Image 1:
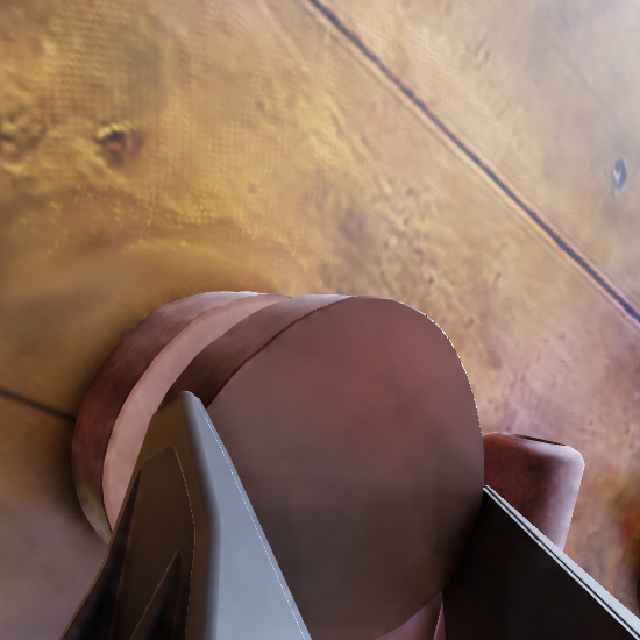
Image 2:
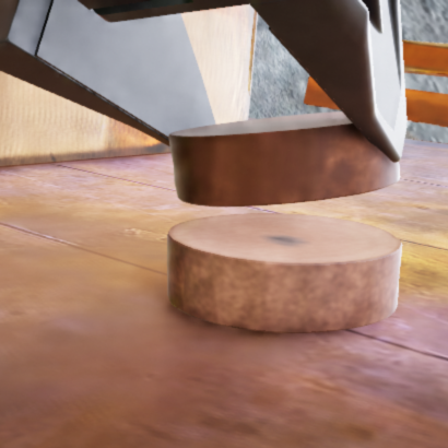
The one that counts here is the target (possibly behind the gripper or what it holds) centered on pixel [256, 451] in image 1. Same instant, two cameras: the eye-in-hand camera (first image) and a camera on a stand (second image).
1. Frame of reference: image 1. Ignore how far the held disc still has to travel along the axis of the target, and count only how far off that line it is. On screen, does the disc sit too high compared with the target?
Yes

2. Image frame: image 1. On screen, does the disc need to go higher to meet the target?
No

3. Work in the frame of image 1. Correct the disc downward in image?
Yes

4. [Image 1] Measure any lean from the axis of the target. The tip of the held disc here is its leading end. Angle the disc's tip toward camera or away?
toward

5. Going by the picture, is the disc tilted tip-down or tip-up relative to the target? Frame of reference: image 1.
tip-up
